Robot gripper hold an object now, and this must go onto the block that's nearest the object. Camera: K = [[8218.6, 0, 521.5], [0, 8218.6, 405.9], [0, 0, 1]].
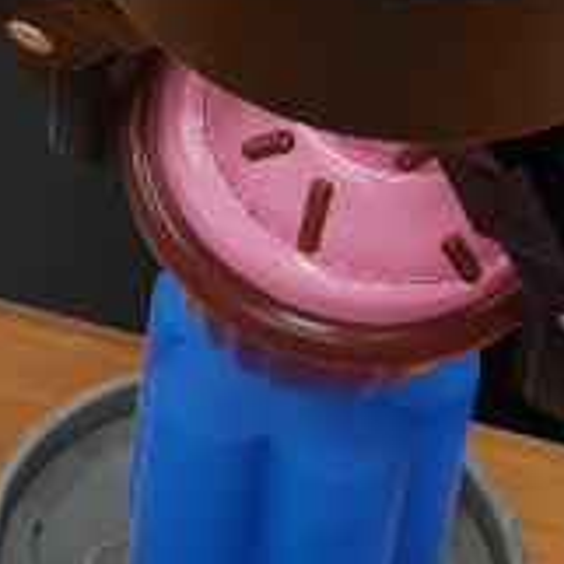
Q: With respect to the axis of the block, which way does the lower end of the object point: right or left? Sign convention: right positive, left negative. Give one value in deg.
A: -4
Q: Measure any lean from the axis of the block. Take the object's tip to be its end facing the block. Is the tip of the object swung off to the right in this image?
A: No.
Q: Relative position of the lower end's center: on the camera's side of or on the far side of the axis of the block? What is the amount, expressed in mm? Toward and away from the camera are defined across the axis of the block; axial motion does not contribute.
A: 0.0 mm
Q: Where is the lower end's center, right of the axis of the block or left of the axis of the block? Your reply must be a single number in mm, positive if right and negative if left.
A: 0.3
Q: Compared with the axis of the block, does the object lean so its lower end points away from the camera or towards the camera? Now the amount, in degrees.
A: Away, 12°
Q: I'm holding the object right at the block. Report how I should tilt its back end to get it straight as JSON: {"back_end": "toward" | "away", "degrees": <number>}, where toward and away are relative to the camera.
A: {"back_end": "away", "degrees": 12}
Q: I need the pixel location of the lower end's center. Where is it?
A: [322, 275]
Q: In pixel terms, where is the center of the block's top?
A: [307, 345]
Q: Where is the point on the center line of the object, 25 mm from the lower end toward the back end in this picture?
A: [357, 159]
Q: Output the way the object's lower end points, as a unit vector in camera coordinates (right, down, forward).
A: [-0.18, 0.49, 0.85]
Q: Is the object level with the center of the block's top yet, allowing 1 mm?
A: No
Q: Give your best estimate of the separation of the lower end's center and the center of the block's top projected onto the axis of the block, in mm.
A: 11.8 mm
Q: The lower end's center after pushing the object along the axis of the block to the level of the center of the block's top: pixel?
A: [310, 346]
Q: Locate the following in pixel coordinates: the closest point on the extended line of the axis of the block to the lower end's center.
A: [319, 274]
